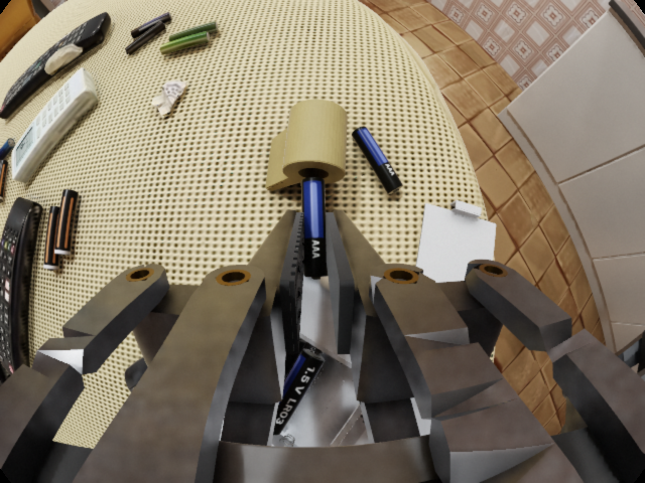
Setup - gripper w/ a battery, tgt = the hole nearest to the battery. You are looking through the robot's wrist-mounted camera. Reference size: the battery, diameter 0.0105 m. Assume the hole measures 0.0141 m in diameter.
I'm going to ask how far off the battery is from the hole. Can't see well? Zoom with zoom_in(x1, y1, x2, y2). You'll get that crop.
zoom_in(260, 110, 400, 250)
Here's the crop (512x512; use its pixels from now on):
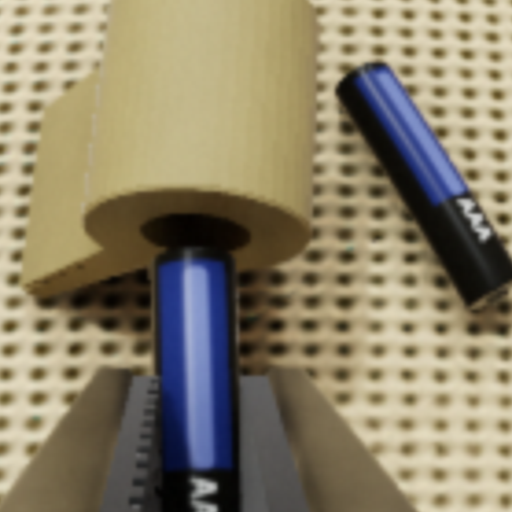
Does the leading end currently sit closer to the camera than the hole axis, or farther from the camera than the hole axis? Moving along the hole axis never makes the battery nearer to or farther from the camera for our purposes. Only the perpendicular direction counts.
Closer
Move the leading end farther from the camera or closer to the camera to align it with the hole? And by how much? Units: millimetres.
Farther, 2.4 mm
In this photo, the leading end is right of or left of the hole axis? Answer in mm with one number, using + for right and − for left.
-0.1
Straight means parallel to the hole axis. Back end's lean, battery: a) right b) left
a
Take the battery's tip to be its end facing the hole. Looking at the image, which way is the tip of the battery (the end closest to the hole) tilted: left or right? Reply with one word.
left
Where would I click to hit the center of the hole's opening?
[195, 234]
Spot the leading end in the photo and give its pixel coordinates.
[193, 258]
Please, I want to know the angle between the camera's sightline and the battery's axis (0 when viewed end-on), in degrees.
69°
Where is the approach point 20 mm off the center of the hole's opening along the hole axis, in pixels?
[184, 387]
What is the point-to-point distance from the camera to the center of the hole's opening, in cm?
12.8 cm
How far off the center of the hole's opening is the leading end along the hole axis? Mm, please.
4.1 mm
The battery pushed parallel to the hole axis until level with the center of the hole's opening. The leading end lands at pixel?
[195, 227]
